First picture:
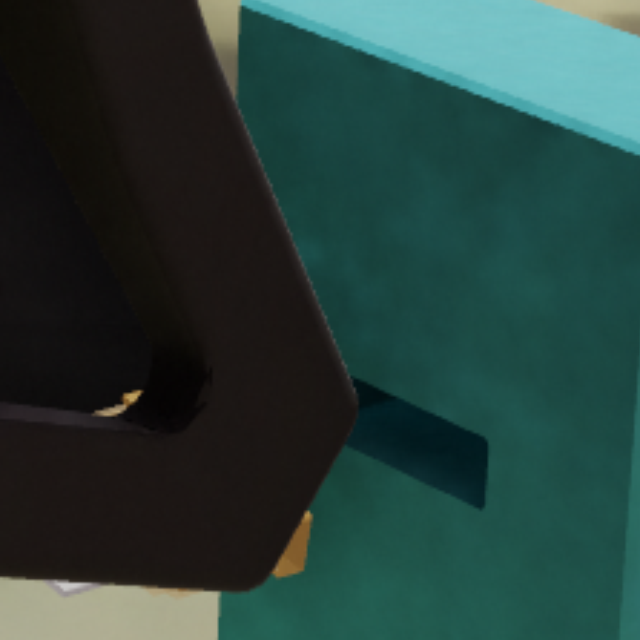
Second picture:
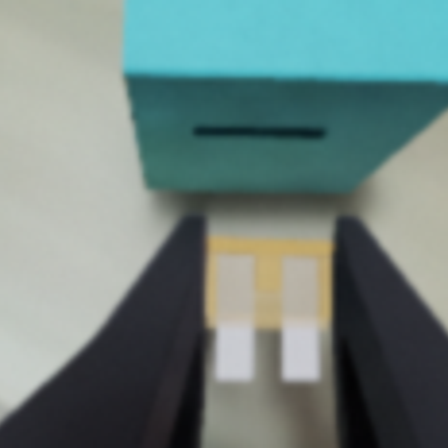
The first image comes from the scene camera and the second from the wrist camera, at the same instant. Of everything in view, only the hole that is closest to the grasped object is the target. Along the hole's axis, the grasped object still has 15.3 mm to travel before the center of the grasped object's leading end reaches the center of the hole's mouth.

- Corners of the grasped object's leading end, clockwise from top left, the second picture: [198, 239], [205, 236], [337, 241], [326, 244]
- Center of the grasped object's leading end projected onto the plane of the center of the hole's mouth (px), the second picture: [266, 131]
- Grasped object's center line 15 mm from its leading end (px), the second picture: [267, 355]
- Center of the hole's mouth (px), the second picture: [260, 132]
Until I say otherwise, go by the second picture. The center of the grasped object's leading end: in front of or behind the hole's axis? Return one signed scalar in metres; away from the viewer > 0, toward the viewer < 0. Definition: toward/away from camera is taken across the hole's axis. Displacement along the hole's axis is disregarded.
-0.0004
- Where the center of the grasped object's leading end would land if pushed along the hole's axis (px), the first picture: [400, 428]
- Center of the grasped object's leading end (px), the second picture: [268, 240]
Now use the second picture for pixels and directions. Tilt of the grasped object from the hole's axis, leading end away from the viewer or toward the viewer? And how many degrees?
Toward, 0.8°
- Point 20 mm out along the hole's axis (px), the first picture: [158, 496]
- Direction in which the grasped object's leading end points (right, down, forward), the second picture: [0.01, -0.96, 0.29]
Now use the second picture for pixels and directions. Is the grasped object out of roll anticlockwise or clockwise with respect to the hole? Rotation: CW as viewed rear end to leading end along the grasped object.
Clockwise
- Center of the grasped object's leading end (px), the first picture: [223, 478]
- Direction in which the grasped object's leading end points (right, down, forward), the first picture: [0.85, -0.24, 0.47]
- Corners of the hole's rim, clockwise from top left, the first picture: [302, 353], [489, 439], [484, 512], [299, 423]
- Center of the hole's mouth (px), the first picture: [391, 431]
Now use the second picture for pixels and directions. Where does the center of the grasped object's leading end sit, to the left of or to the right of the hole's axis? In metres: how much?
Right, 0.0009 m
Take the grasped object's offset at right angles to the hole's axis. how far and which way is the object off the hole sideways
0.9 mm right
